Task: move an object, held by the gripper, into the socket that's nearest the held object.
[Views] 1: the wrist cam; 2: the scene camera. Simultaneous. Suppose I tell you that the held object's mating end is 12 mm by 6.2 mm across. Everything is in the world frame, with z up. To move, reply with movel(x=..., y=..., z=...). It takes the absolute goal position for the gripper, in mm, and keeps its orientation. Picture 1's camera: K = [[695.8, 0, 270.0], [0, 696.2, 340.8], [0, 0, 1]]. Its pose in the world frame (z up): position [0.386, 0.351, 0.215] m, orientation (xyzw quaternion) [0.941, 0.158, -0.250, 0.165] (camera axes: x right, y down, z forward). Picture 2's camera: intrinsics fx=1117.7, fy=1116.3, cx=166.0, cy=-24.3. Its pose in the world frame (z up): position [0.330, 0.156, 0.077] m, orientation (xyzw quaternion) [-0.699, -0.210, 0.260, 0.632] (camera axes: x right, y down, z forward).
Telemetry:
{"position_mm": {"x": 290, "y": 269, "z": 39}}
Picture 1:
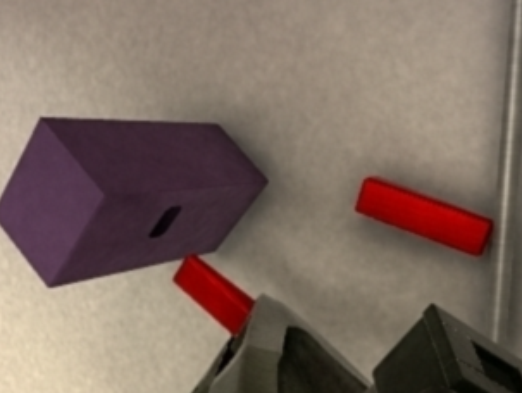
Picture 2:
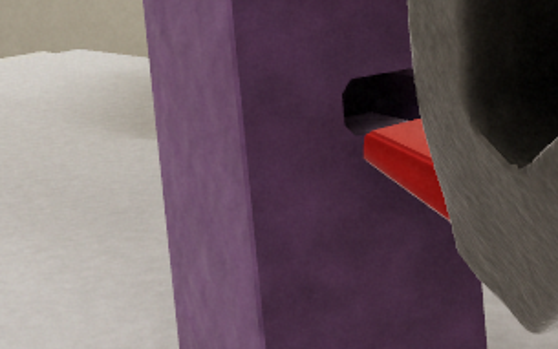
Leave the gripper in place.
movel(x=290, y=269, z=39)
